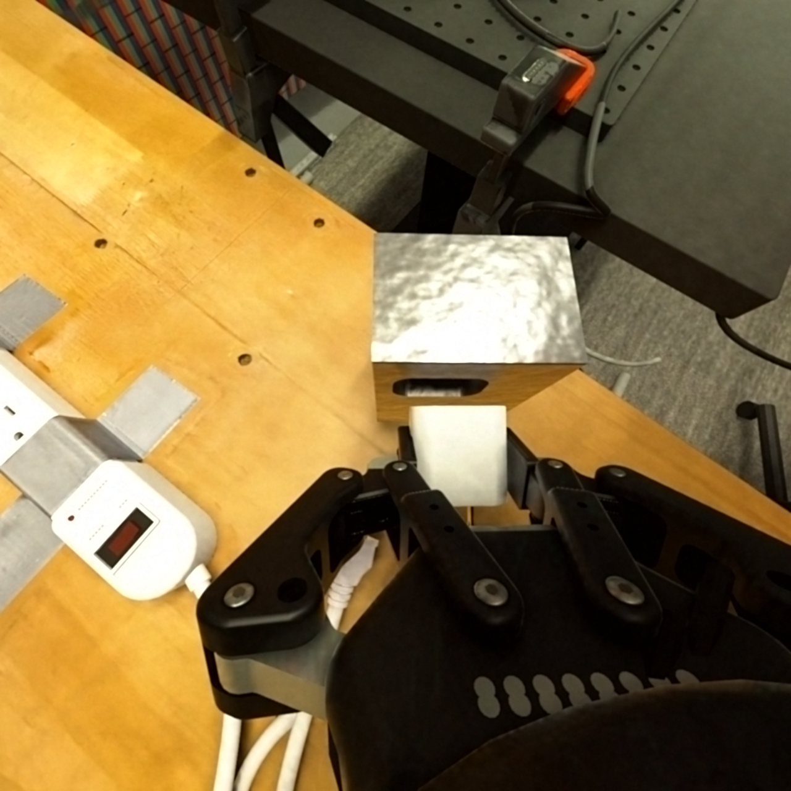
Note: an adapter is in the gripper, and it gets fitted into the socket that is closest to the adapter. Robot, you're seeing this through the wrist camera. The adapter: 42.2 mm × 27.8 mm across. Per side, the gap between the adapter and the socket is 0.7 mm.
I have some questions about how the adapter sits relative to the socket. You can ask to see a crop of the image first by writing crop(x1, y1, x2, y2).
crop(300, 300, 560, 560)
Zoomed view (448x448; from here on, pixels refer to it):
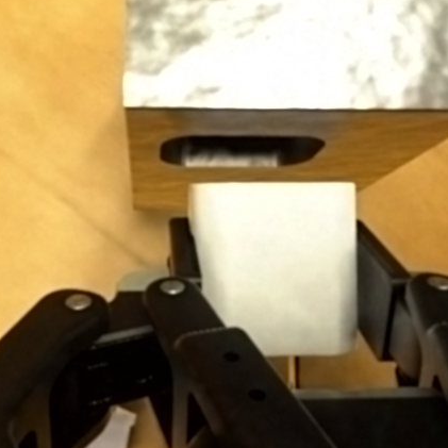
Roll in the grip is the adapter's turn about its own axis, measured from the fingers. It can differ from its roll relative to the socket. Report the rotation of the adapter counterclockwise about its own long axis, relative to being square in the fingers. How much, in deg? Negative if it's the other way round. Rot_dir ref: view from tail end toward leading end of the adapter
1
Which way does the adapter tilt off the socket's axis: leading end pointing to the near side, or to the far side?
near side
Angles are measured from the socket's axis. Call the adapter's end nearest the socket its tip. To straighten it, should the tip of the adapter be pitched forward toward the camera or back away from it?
The tip should be pitched back away from the camera.
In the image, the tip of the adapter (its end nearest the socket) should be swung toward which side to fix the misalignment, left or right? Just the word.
left
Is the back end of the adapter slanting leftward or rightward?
It slants leftward.
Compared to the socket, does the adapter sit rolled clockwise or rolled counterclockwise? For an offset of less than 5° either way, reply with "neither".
neither
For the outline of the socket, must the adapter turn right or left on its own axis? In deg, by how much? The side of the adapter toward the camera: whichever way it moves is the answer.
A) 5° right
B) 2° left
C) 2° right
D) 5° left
C
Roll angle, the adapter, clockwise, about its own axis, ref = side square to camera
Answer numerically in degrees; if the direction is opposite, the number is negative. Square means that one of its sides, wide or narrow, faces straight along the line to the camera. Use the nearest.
11
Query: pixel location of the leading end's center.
(268, 183)
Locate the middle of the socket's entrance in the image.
(239, 152)
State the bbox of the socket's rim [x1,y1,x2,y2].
[159, 135, 325, 166]
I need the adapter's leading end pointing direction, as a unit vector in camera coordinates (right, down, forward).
[0.00, -1.00, 0.04]
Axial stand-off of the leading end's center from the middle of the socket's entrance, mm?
9.1 mm
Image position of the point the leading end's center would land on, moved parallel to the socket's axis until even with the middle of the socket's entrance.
(266, 150)
